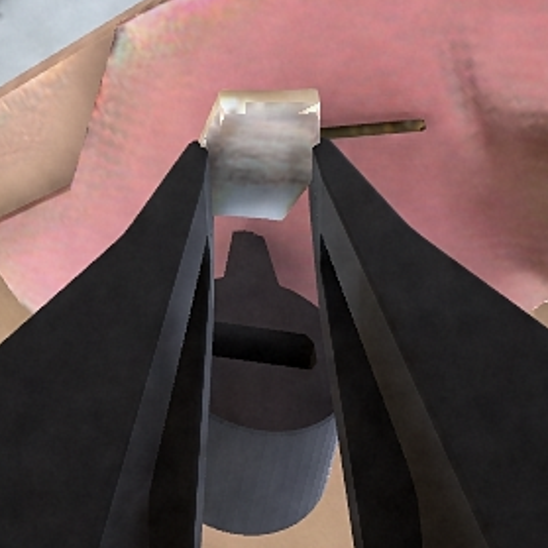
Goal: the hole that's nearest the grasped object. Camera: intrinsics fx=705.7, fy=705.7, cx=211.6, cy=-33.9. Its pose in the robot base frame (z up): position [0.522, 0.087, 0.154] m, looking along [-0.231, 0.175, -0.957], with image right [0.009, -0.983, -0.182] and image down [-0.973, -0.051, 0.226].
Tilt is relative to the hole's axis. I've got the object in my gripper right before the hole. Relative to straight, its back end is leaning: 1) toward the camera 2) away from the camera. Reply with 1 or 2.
1
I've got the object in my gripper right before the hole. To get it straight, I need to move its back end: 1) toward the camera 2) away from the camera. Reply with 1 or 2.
2
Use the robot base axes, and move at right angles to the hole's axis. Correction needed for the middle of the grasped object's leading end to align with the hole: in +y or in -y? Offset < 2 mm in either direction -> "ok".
-y
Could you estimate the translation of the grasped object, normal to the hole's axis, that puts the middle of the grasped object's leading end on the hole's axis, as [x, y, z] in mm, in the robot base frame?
[-1.0, -6.5, -8.5]
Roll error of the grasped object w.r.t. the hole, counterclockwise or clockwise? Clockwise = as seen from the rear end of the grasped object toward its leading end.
counterclockwise
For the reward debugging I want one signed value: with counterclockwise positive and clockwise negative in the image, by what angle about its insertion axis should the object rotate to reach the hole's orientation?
-4°
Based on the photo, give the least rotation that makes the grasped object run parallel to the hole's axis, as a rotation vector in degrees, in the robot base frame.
[3, 18, 2]
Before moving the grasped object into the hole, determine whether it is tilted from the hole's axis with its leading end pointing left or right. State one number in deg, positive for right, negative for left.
-2
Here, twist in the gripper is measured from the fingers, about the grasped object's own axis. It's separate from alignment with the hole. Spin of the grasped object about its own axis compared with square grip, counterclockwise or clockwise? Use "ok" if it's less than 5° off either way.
ok
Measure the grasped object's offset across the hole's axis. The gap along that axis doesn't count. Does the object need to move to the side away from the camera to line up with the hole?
Yes
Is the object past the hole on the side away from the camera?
No
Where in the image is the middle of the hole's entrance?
(255, 344)
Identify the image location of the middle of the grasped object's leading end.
(245, 209)
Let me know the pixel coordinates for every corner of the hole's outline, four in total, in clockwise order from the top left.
(195, 318), (312, 335), (318, 371), (194, 353)
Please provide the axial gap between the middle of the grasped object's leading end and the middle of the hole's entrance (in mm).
33.2 mm
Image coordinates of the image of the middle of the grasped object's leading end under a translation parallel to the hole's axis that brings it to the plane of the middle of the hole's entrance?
(214, 369)
